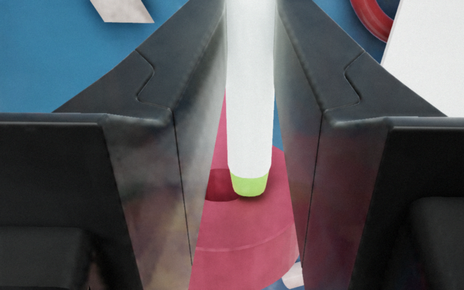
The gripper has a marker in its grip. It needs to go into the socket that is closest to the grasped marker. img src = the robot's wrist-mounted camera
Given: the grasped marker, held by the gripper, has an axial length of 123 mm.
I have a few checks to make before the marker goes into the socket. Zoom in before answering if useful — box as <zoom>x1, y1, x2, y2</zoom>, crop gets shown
<zoom>140, 50, 350, 260</zoom>
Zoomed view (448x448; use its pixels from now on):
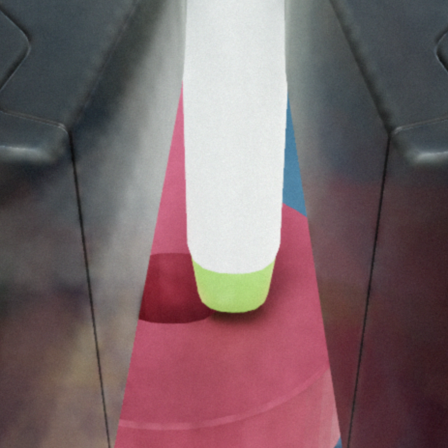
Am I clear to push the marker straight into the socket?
Not yet. Tilt the marker's tail end 9 degrees away from the camera, pivoting on its leading end. Move the marker 8.1 mm left and 4.0 mm away from the camera. Then push it straight in.
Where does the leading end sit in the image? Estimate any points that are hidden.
(233,289)
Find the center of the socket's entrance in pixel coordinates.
(172,287)
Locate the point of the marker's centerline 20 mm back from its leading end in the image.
(234,182)
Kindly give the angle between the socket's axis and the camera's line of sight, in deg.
48
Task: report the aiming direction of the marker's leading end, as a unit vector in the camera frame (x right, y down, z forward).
[0.02, 0.69, 0.72]
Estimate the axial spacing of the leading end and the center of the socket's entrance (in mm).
3.0
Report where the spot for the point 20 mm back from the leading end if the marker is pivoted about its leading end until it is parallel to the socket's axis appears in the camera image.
(233,166)
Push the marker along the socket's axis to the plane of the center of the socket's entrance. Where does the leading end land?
(233,306)
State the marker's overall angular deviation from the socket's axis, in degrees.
9
